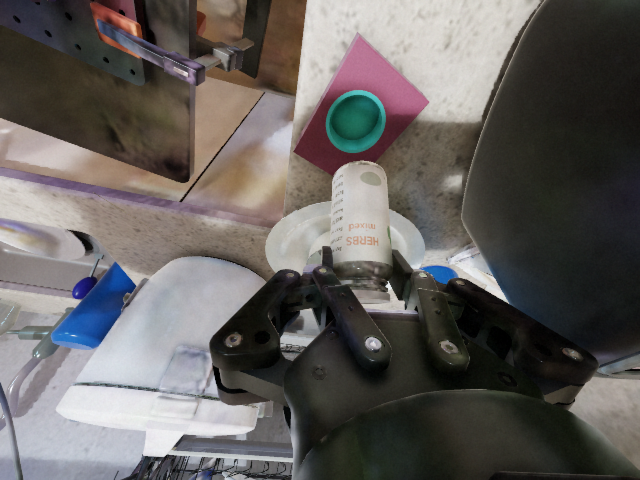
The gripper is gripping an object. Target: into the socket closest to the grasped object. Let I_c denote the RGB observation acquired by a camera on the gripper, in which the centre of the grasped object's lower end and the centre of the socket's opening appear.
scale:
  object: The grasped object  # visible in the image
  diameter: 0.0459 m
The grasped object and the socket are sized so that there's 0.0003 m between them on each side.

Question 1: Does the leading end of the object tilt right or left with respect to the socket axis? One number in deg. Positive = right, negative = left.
3

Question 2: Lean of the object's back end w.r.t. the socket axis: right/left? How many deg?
left, 3°

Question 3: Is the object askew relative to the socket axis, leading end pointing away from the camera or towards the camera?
towards

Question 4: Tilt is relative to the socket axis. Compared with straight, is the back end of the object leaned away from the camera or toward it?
Away from the camera

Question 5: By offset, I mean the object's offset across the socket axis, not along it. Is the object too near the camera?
No

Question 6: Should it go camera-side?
Yes.
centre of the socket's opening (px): (355, 124)
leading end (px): (358, 176)
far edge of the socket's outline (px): (357, 149)
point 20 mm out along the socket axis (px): (356, 134)
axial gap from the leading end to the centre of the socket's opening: 39.9 mm
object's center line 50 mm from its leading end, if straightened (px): (362, 215)
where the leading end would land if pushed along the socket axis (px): (356, 154)
